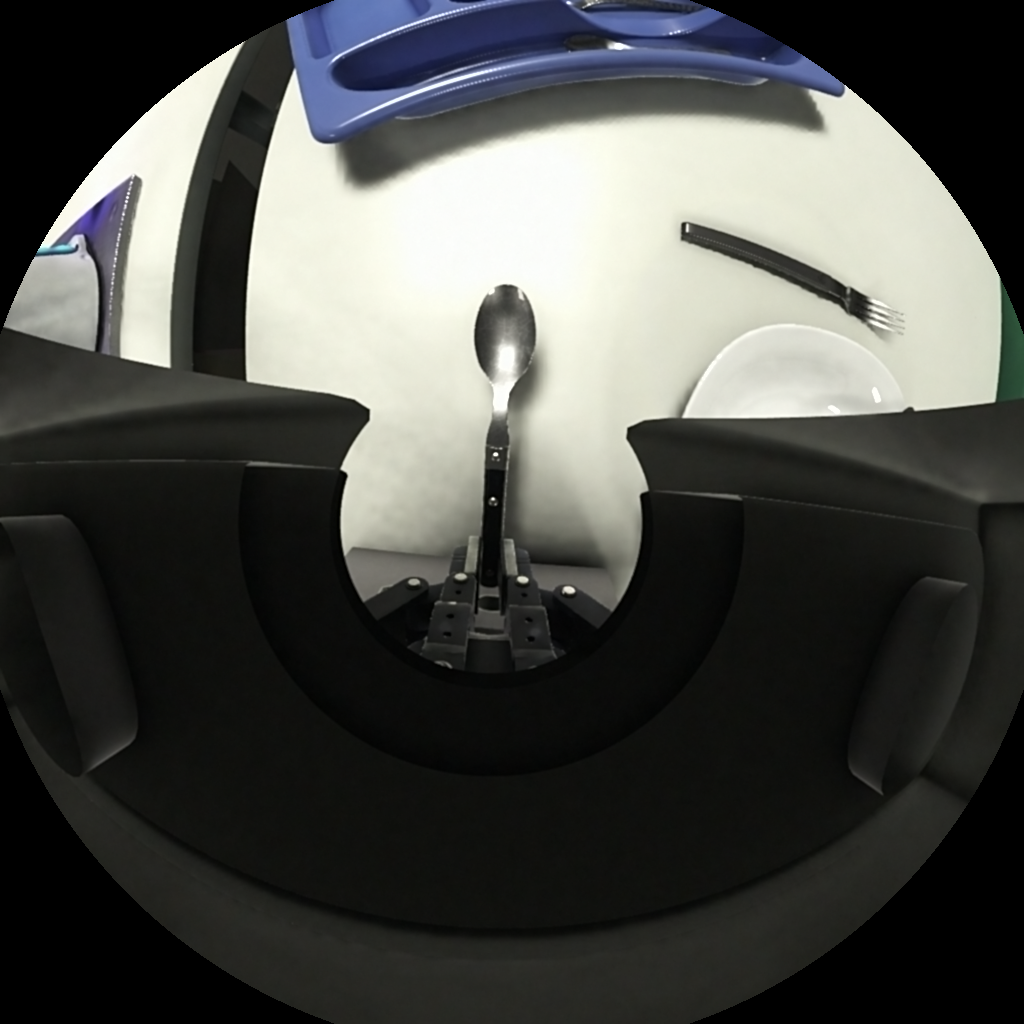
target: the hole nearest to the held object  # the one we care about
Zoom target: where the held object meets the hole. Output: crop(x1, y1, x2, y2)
crop(410, 480, 560, 630)
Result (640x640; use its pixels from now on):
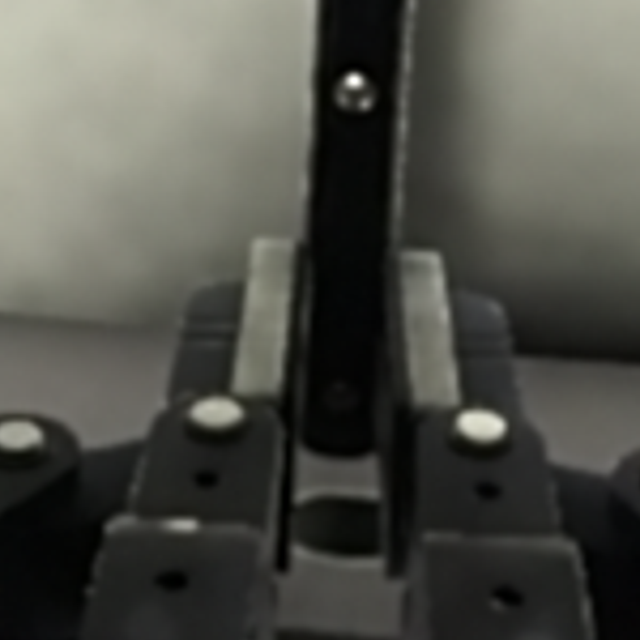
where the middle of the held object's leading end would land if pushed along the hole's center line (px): (335, 515)
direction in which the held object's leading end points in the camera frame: [-0.07, 0.91, 0.40]
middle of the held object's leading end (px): (338, 457)
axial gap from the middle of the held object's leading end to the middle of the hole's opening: 9 mm

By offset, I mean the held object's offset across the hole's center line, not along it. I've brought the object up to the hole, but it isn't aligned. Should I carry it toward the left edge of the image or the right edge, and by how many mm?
The right edge, 2 mm

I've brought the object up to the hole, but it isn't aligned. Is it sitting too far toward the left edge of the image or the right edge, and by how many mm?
The left edge, 2 mm
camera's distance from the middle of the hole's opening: 21.0 cm

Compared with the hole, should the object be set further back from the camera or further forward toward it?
Further forward

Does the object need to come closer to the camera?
Yes.
